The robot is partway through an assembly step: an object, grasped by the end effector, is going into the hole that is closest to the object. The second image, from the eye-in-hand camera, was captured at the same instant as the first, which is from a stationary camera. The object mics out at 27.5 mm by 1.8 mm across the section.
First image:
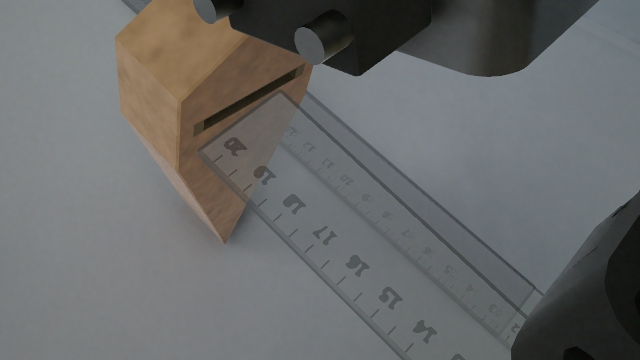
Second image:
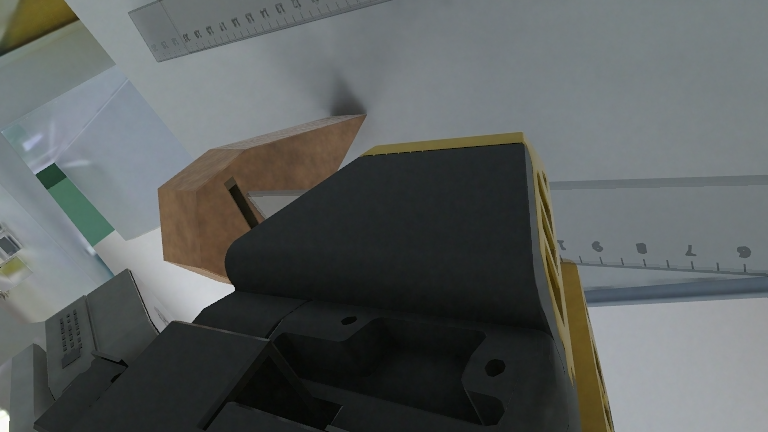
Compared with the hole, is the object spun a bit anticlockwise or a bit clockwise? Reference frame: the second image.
anticlockwise

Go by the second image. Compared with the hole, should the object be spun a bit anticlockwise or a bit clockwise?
clockwise

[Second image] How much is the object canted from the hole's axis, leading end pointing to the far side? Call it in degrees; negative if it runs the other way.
0

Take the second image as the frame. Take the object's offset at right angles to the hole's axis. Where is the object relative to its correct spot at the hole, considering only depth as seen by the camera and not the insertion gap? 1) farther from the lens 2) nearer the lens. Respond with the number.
1

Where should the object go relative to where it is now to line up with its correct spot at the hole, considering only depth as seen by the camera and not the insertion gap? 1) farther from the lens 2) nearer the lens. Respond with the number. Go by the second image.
2
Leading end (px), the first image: (239, 119)
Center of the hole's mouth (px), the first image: (252, 97)
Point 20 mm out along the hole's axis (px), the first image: (309, 152)
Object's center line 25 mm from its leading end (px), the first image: (312, 189)
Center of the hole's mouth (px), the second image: (251, 221)
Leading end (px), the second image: (267, 220)
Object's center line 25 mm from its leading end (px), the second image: (317, 221)
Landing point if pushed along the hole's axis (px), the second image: (266, 220)
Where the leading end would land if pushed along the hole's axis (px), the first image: (238, 118)

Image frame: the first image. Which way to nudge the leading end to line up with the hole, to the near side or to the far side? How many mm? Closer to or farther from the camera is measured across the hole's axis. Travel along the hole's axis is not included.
Near side, 2.2 mm

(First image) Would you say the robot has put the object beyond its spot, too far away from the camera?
Yes
